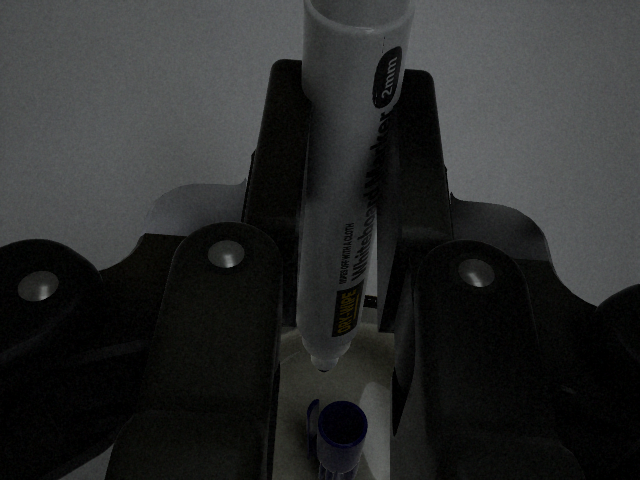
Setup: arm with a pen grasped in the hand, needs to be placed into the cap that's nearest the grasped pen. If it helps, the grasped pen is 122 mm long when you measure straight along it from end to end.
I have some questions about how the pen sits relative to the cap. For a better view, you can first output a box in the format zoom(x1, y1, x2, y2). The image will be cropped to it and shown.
zoom(230, 270, 440, 480)
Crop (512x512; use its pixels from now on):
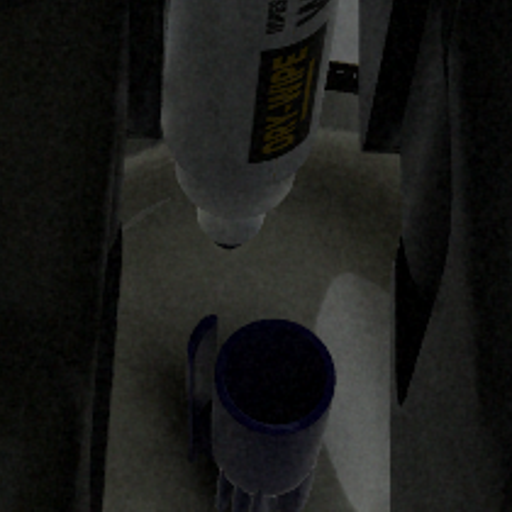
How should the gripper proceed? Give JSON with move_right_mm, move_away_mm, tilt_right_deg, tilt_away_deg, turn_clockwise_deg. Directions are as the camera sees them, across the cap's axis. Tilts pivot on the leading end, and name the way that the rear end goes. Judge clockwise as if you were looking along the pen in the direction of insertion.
{"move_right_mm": 7.4, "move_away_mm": -0.1, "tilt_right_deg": -1, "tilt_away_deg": 3, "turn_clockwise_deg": 0}
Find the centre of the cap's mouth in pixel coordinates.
(275, 374)
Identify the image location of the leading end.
(227, 243)
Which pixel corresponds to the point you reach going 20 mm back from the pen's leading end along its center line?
(235, 161)
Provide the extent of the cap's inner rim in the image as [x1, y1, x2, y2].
[223, 326, 326, 424]
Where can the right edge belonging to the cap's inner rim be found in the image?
(326, 381)
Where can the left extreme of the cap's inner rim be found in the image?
(224, 368)
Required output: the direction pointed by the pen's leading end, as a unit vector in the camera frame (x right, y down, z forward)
[-0.04, 0.58, 0.81]
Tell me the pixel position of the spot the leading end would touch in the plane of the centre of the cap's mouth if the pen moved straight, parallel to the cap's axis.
(218, 366)
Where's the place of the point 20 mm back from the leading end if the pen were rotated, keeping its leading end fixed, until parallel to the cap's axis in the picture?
(234, 150)
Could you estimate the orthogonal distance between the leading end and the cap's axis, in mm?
7.4 mm
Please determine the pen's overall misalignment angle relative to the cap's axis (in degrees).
3°
